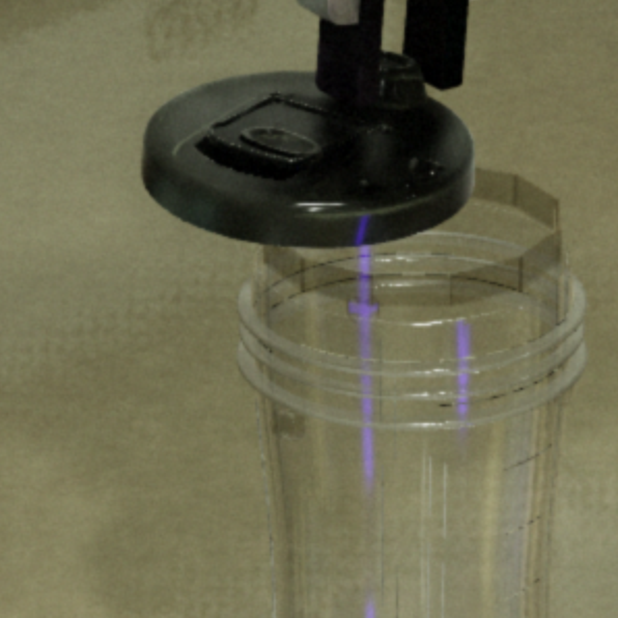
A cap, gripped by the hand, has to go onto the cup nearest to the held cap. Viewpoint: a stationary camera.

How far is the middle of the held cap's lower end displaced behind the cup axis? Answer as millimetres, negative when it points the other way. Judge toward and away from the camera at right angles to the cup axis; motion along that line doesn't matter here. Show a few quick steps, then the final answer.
Lower end at (307, 176), cup at (411, 215)
Gap along the axis ≈ 9.9 mm
Pushed straight on, it lands at (307, 207)
Its miss has a component of 9.0 px away from the viewer
Scale that way ≈ 1.31 px/mm
Offset = 9.0 / 1.31 = 6.9 mm
Final answer: 6.9

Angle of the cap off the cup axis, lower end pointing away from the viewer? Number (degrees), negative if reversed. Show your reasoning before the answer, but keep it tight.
If it were straight, the cap would be seen about 68° from end-on
It's seen about 65° from end-on
Its top leans 68 - 65 = 3° toward the viewer, so its lower end points away from the viewer
Final answer: 3

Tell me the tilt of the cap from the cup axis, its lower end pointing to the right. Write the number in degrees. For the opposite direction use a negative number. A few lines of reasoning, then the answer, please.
Lower end at (307, 176)
20 mm back along its center line: (309, 113)
If it were straight, that would be at (306, 112)
The difference has a component of 3.4 px to the right
At about 3.44 px/mm, that's 3.4 / 3.44 = 1.0 mm
Its top leans asin(1.0 / 20) = 3° that way, so its lower end points to the left
Final answer: -3
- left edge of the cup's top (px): (259, 216)
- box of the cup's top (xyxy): [261, 159, 561, 274]
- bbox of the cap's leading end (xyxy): [141, 107, 473, 249]
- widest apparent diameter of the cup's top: 300 px
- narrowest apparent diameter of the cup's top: 115 px
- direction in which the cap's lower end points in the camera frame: [-0.01, 0.88, 0.48]
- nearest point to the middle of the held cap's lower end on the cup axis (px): (411, 183)
